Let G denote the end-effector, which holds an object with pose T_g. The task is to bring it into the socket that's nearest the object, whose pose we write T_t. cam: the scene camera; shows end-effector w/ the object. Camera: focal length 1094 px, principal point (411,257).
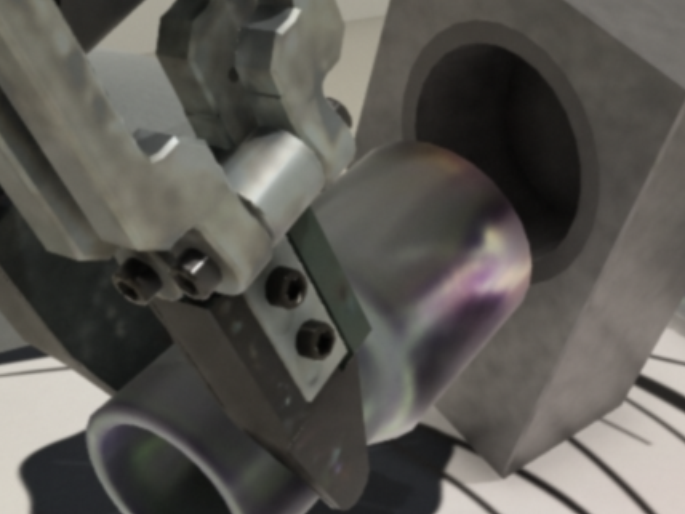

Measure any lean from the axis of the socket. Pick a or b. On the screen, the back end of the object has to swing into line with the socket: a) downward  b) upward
b
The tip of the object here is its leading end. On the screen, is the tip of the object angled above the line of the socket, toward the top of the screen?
Yes
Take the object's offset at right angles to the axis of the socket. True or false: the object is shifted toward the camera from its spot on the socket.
False
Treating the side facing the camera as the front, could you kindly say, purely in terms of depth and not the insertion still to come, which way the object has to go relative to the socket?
Toward the front
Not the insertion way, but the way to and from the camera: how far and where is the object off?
5.7 mm too far from the camera
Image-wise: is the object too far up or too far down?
Too far down
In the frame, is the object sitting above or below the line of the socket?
Below
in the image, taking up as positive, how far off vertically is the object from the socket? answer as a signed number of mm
-11.2 mm
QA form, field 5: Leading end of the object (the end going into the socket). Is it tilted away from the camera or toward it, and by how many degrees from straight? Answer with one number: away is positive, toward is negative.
7.7°
